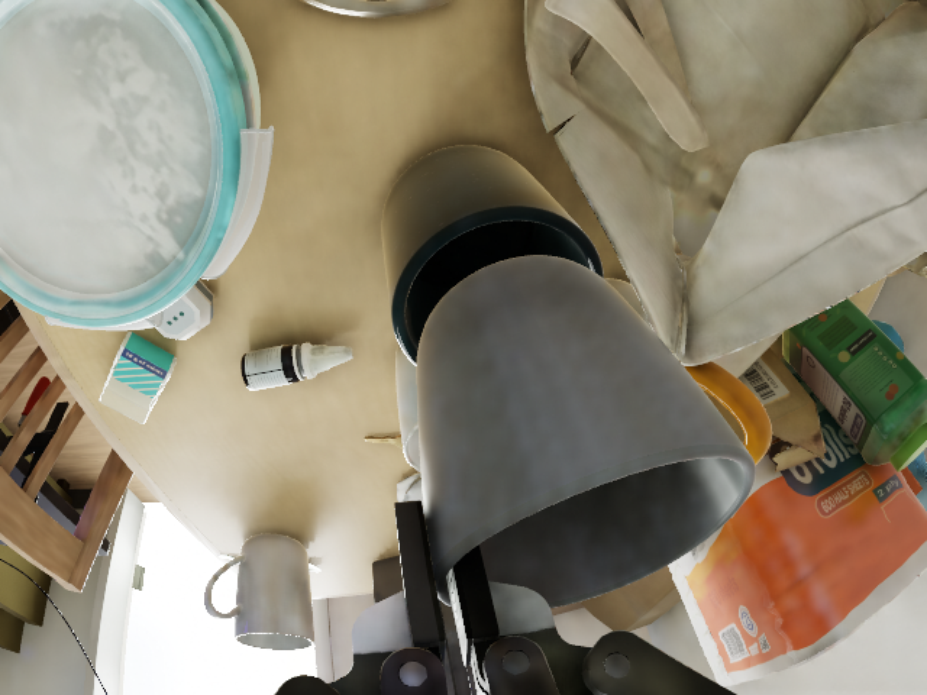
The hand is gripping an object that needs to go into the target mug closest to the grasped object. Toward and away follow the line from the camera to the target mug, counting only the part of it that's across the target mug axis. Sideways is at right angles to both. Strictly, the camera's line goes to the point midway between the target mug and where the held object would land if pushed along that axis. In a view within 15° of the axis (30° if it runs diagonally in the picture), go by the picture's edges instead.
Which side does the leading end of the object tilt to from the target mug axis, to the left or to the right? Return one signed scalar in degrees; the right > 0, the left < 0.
1
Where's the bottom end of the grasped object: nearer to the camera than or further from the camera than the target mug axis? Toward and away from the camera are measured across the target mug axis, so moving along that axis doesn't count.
nearer
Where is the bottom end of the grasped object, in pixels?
[521, 343]
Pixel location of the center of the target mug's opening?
[504, 311]
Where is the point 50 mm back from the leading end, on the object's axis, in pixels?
[565, 452]
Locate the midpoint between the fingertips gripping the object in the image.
[432, 520]
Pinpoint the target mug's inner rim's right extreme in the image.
[594, 271]
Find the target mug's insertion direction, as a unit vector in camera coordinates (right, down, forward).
[-0.19, -0.65, 0.74]
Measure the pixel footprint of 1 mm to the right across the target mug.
2.3
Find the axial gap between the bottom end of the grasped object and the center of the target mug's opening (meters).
0.0295 m
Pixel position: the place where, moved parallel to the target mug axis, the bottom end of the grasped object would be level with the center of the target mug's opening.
[500, 297]
